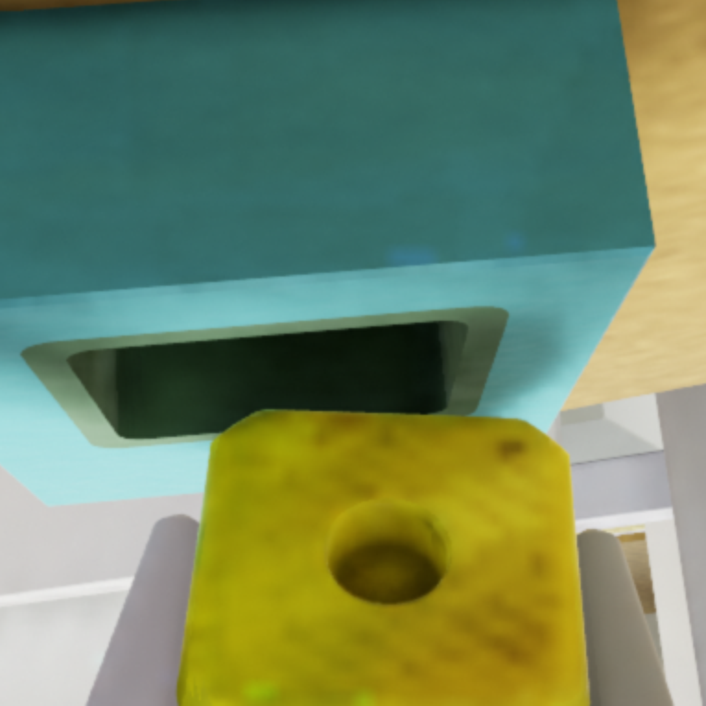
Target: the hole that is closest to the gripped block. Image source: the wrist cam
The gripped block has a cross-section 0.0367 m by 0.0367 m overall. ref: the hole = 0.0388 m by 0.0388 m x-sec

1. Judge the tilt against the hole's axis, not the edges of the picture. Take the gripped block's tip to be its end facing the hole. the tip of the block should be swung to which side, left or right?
left

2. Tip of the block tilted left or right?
Right

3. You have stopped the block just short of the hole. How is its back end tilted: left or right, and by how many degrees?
Left, 7°

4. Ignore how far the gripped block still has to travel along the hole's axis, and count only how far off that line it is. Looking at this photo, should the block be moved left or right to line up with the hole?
It should be moved left.

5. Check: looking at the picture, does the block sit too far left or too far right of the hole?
Too far right

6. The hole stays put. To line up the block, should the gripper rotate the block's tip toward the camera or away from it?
Rotate the tip 28° toward the camera.

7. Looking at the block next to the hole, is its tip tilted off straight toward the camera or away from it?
Its tip is tilted off away from the camera.

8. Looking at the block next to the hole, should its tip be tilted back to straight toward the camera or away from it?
Its tip should be tilted back toward the camera.

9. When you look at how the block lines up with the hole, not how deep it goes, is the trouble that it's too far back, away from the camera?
Yes

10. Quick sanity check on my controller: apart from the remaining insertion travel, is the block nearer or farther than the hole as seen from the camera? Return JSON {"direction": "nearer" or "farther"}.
{"direction": "farther"}

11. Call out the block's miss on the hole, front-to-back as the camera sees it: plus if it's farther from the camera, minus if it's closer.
+10 mm
